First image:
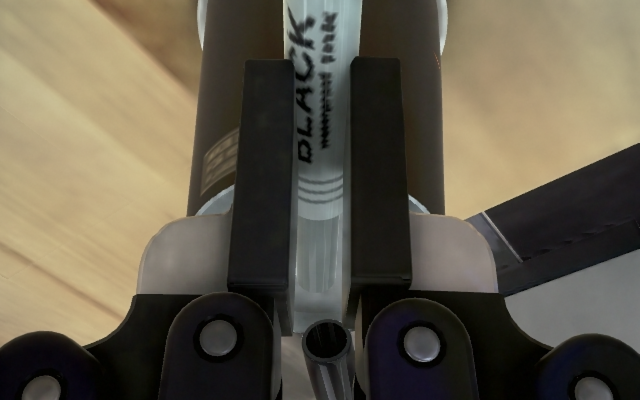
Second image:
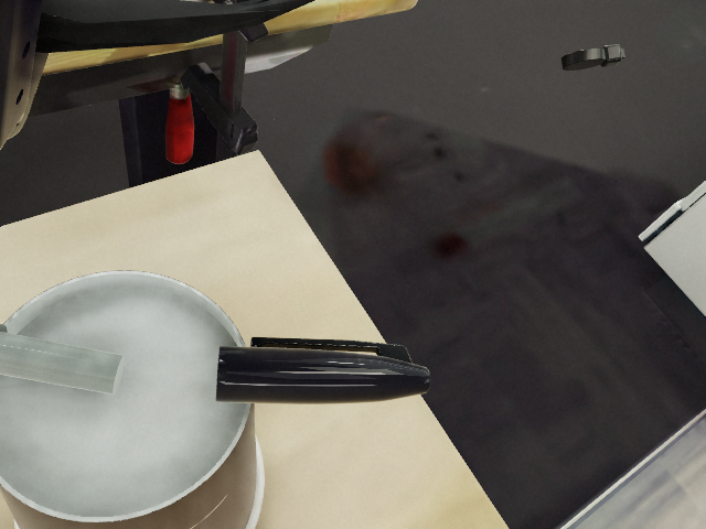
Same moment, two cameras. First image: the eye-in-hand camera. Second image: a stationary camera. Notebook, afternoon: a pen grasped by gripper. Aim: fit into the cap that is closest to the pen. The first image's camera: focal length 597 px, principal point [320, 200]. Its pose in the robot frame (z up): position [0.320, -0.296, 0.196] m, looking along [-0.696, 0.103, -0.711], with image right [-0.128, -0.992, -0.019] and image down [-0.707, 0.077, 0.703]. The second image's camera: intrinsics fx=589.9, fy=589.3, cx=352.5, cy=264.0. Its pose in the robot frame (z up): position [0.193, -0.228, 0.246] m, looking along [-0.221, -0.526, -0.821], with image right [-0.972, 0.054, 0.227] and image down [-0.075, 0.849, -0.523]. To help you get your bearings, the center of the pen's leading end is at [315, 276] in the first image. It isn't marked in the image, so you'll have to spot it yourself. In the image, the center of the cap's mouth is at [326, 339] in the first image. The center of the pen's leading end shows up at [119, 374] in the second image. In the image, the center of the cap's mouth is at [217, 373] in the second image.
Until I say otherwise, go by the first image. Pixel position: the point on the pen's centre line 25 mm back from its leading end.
[317, 202]
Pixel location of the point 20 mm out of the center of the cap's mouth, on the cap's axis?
[315, 291]
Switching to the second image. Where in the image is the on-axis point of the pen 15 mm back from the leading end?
[49, 361]
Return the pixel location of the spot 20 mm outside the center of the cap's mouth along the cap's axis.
[125, 371]
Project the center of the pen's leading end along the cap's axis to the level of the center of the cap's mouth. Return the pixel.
[216, 377]
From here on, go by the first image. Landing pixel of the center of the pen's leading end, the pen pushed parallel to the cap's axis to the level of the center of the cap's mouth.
[327, 329]
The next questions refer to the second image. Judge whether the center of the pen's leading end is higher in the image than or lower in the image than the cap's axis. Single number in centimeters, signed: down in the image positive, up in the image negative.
0.08
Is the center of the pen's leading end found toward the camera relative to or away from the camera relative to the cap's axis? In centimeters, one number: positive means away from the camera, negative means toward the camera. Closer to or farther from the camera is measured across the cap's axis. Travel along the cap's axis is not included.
0.27
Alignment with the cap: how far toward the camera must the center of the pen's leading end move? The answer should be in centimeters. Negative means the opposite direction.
0.27
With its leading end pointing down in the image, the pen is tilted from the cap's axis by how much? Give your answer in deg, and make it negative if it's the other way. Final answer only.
9
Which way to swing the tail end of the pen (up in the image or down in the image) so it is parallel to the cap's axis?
down
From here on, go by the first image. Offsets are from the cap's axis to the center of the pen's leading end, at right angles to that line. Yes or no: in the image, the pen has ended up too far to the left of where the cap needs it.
No
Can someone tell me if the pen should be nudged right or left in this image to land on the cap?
It should be nudged left.
